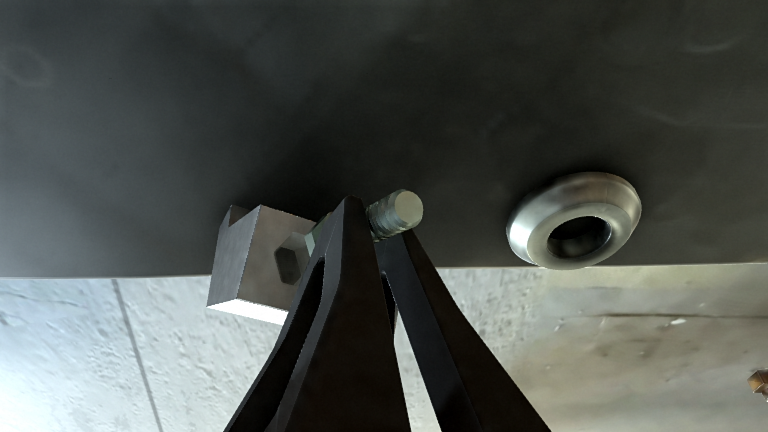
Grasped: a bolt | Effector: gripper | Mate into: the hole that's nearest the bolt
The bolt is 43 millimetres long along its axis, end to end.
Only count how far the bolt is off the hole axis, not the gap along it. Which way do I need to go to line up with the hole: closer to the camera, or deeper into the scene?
Closer to the camera.

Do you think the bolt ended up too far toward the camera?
No

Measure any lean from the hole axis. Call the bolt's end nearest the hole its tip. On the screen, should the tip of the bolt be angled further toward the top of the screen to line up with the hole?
Yes

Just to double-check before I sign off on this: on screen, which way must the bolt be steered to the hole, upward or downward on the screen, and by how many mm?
Downward, 1.3 mm

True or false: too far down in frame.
False
